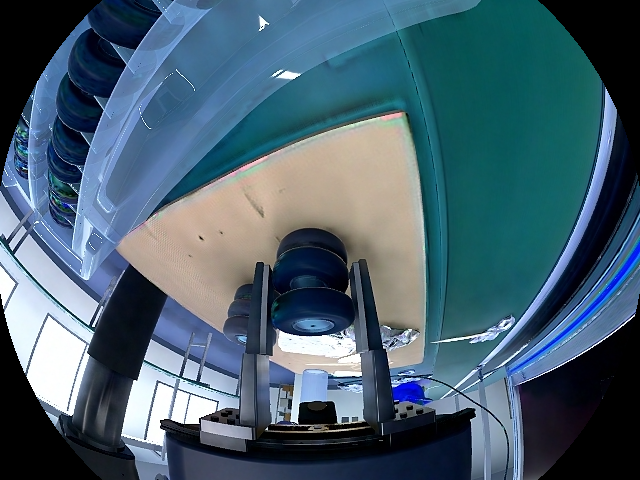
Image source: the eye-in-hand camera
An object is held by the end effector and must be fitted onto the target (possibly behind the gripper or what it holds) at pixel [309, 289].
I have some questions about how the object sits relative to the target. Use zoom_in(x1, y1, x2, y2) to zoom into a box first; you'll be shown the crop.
zoom_in(240, 210, 400, 370)
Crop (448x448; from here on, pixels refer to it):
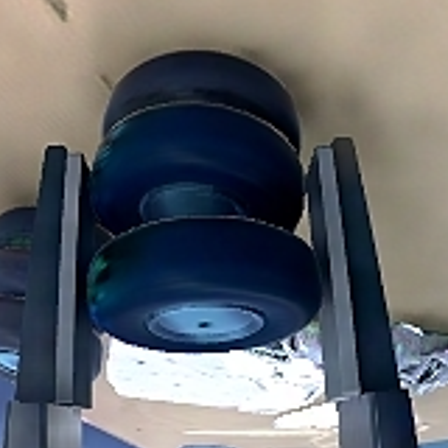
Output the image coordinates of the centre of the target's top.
(193, 223)
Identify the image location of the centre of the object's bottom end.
(203, 259)
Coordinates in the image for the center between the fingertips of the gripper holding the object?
(200, 166)
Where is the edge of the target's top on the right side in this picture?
(292, 232)
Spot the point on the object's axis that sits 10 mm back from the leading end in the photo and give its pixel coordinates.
(204, 307)
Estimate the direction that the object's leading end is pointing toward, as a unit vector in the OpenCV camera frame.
[-0.05, -0.76, 0.65]
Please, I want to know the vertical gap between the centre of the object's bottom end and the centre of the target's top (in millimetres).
7.2 mm
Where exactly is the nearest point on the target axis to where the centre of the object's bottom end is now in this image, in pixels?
(190, 254)
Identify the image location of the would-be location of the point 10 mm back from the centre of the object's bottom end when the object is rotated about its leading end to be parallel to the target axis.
(198, 305)
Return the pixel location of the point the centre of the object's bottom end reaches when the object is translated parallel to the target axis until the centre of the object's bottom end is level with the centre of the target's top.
(205, 228)
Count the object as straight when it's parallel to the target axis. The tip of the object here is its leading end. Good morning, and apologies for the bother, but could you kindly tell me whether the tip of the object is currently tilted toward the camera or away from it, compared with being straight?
Toward
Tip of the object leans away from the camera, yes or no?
No
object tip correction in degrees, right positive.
7
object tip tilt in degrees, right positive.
-7
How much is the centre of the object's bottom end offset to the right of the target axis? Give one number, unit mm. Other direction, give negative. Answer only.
+2.5
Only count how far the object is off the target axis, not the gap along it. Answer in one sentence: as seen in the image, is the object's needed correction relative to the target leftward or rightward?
Its needed correction is leftward.
